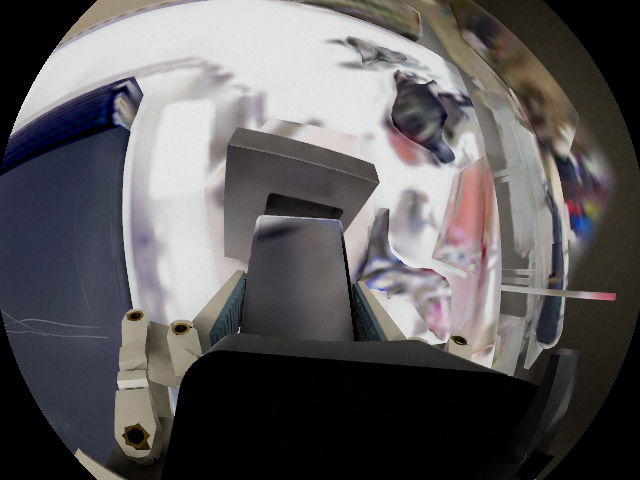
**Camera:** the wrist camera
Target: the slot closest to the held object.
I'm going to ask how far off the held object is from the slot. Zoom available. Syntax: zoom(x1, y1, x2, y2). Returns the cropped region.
zoom(160, 120, 390, 350)
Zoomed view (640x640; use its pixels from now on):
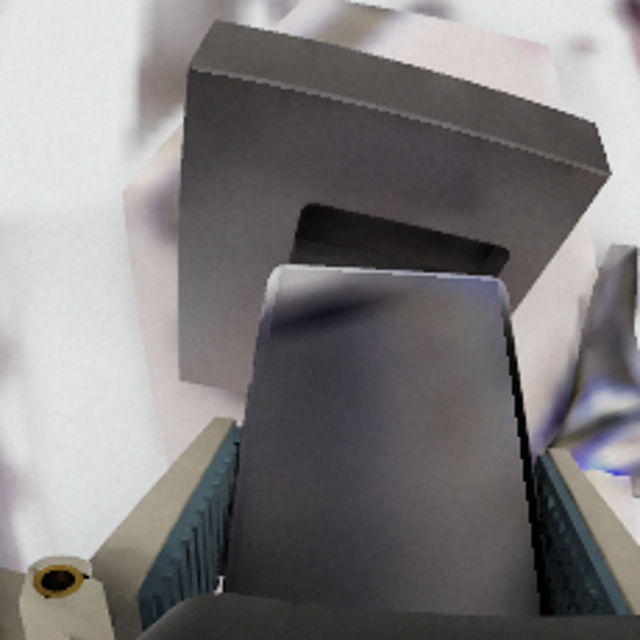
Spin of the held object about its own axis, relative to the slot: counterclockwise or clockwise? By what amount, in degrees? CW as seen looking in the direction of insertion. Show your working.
Across its leading end, its midline runs from [277, 296] to [493, 307]
Matched to the slot, that would run from [278, 280] to [487, 321]
So it's rolled about 12° counterclockwise
Final answer: Counterclockwise, 12 degrees
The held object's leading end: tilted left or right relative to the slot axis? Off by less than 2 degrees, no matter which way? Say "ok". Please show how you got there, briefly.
Leading end at [386, 301]
50 mm back along its center line: [384, 493]
If it were straight, that would be at [378, 501]
The difference has a component of 6.3 px right
At about 5.14 px/mm, that's 6.3 / 5.14 = 1.2 mm
Its back end leans asin(1.2 / 50) = 1° that way, so its leading end points left
Final answer: ok
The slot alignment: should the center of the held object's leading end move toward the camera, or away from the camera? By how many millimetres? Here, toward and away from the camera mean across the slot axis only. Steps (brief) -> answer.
Leading end at [386, 301], slot at [398, 258]
Gap along the axis ≈ 17.6 mm
Pushed straight in, it lands at [389, 248]
Its miss has a component of 9.4 px toward the camera
Scale that way ≈ 2.63 px/mm
Offset = 9.4 / 2.63 = 3.6 mm
Final answer: Away, 3.6 mm
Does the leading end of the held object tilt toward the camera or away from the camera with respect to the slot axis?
Away
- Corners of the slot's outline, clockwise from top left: [303, 200], [514, 249], [478, 306], [287, 267]
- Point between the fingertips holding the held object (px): [387, 474]
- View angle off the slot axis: 47 degrees
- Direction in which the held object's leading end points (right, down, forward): [-0.05, -0.76, 0.64]
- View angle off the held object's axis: 47 degrees
